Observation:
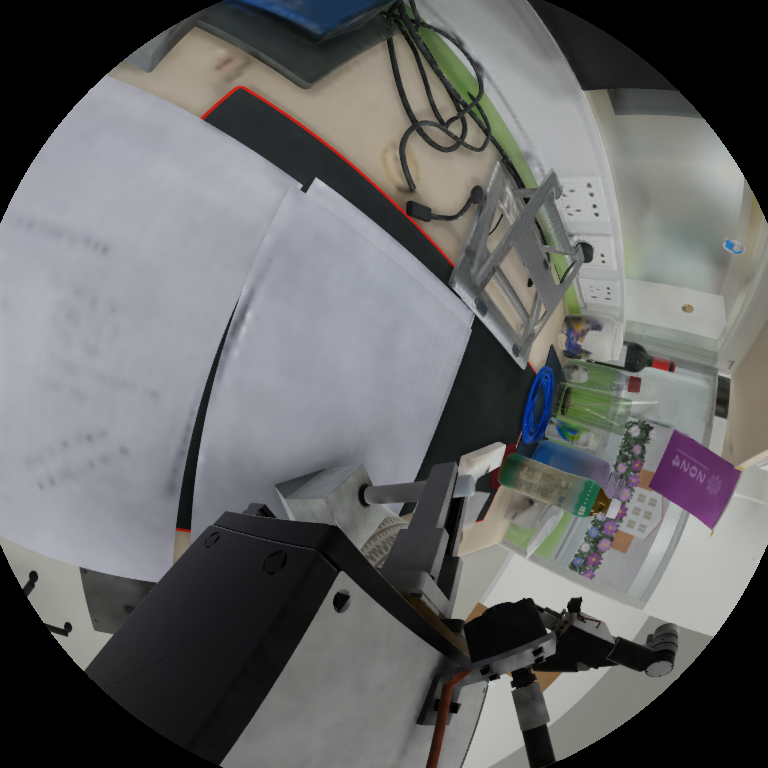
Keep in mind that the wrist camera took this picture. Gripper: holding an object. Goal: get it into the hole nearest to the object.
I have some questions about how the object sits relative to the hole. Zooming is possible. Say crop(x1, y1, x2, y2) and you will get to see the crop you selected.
crop(330, 430, 440, 540)
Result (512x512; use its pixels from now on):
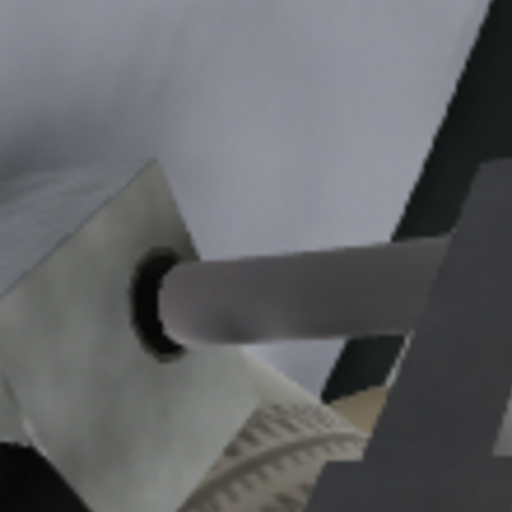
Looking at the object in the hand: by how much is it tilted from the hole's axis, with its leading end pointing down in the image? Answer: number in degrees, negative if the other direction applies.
0
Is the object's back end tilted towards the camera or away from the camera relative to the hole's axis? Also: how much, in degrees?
away, 1°
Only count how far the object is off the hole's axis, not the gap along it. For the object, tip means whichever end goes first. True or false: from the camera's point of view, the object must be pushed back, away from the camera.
True
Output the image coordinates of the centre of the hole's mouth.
x=165, y=304
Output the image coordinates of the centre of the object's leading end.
x=179, y=305
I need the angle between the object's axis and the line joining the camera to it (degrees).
55°
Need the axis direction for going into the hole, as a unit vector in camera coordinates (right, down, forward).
[-0.83, 0.27, 0.49]
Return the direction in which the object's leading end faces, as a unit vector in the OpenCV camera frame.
[-0.84, 0.26, 0.47]
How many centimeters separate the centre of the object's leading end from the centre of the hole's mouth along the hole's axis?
0.53 cm
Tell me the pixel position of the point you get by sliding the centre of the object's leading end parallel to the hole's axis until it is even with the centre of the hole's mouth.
x=149, y=307
